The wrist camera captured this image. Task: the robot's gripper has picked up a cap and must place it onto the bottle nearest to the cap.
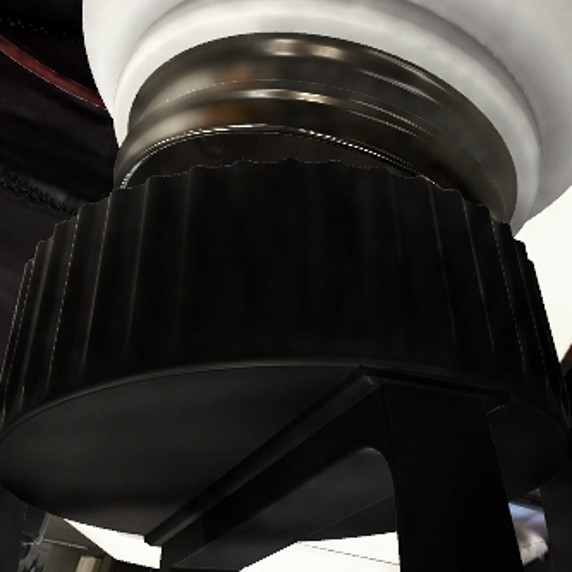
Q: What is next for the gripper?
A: Tilt the cap's tail end 14 degrees left and 3 degrees away from the camera, pivoting on its leading end. Shift the cap 2.7 mm away from the camera. Then slide it straight on.
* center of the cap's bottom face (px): (282, 314)
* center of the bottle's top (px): (299, 258)
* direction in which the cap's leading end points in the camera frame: [-0.04, -0.85, 0.53]
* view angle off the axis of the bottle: 59 degrees
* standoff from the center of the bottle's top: 10.9 mm
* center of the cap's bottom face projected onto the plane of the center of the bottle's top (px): (298, 248)
